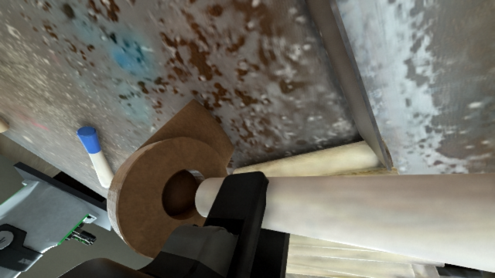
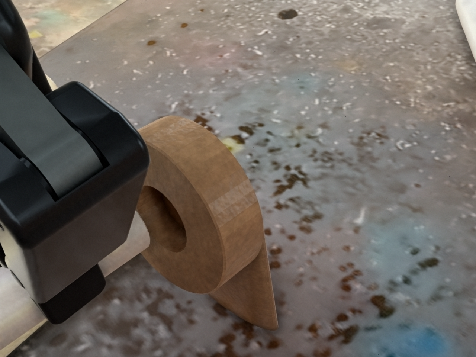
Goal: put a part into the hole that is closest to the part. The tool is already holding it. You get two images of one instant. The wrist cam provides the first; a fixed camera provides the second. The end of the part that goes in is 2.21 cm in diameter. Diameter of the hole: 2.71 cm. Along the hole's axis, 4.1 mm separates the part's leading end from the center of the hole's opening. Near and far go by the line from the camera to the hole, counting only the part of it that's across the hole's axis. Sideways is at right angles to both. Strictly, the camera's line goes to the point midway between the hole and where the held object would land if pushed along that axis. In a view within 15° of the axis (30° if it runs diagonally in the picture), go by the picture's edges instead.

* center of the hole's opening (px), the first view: (187, 193)
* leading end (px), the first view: (210, 196)
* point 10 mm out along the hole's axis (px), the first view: (197, 195)
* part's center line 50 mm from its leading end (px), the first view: (290, 203)
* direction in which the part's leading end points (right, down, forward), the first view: [-0.80, 0.14, 0.58]
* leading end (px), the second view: (131, 221)
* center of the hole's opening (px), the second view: (160, 219)
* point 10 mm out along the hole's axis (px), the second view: (138, 233)
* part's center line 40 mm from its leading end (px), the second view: (35, 285)
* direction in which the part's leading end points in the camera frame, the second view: [0.71, -0.49, 0.50]
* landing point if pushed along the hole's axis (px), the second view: (140, 216)
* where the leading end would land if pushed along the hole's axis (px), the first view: (206, 196)

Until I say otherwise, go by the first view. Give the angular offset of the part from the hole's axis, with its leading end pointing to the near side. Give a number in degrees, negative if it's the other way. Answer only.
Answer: 4

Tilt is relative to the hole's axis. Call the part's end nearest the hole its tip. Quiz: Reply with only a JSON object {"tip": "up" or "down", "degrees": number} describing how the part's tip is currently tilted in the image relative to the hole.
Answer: {"tip": "down", "degrees": 3}

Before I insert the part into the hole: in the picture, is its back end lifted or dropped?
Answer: Lifted

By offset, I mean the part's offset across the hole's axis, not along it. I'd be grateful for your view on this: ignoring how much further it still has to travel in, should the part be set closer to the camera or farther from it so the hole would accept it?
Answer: closer
